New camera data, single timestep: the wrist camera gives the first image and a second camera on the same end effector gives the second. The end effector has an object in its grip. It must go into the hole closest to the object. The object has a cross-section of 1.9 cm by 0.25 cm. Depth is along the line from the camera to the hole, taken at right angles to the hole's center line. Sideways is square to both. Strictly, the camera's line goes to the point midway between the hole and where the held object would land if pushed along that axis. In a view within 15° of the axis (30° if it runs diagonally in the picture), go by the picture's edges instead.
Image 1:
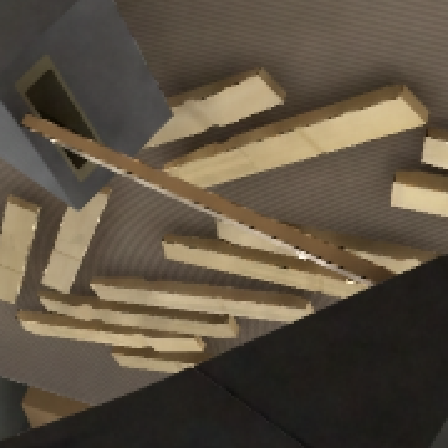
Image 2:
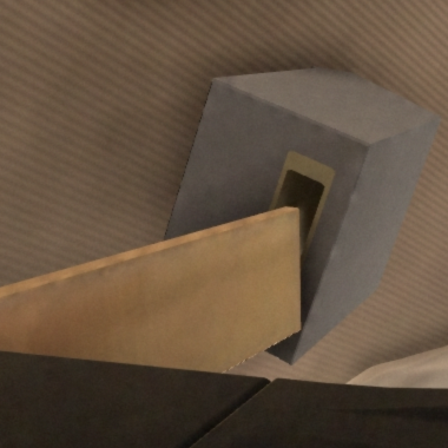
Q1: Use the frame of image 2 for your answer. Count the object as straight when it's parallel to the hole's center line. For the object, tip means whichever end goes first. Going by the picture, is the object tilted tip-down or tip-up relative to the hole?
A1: tip-down
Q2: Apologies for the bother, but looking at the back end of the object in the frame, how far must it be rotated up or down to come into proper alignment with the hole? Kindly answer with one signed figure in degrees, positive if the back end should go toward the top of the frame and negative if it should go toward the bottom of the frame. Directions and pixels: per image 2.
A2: -5°
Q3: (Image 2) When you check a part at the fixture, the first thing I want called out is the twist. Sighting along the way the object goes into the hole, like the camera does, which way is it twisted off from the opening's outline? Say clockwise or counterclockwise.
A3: counterclockwise
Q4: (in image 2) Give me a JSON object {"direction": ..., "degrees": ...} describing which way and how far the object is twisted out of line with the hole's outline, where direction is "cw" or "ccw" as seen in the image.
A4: {"direction": "ccw", "degrees": 21}
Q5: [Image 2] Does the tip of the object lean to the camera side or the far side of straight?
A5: It leans to the camera side, by 4°.
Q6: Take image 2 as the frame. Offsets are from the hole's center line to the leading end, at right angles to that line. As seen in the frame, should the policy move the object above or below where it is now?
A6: Above
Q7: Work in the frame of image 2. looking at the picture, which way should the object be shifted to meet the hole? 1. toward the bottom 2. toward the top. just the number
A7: 2
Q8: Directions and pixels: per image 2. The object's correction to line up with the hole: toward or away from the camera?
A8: Away
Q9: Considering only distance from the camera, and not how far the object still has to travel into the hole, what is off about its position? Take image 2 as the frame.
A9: It is too close to the camera
